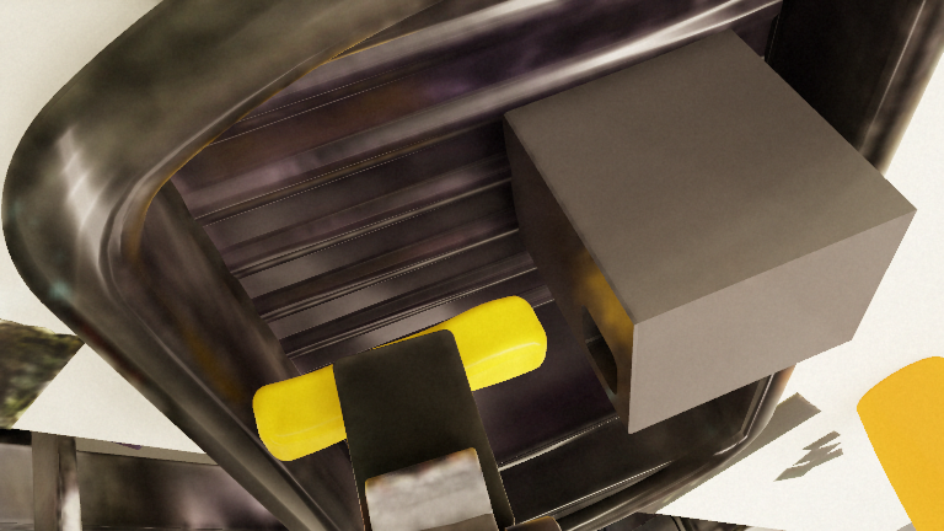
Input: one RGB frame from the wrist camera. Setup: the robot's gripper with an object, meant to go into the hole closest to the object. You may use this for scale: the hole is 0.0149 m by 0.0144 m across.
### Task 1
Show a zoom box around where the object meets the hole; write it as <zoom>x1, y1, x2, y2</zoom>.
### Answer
<zoom>430, 170, 700, 440</zoom>
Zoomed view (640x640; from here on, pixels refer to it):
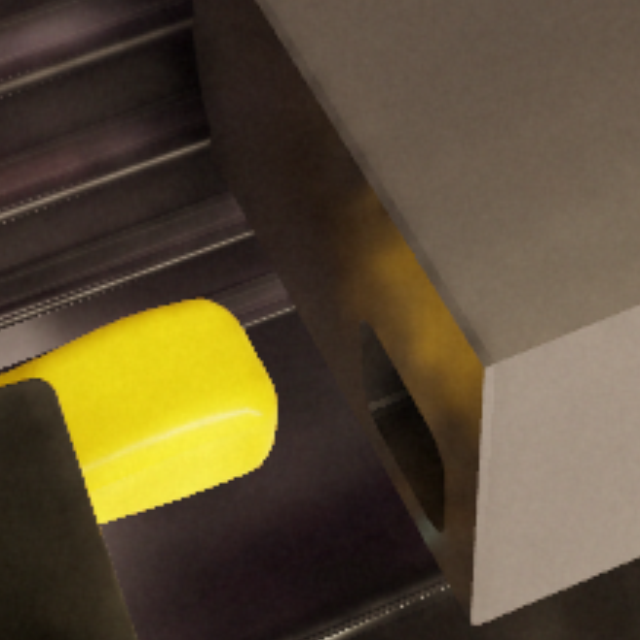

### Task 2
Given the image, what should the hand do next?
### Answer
Swing the object's back end 4 deg to the far side, pivoting on its leading end. Turn it 6 deg counterclockwise, as seen from its back end. Shift the object 8 mm toward the bottom of the picture and 2 mm to the near side. Then slide it straight in.

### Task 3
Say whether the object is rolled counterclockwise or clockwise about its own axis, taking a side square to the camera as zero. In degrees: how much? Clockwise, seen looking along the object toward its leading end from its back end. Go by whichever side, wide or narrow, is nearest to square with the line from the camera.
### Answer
counterclockwise, 25 deg
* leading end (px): (259, 372)
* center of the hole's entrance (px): (402, 427)
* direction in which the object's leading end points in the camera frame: [0.93, -0.33, 0.16]
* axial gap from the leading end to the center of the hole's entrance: 8 mm
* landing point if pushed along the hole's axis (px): (355, 333)
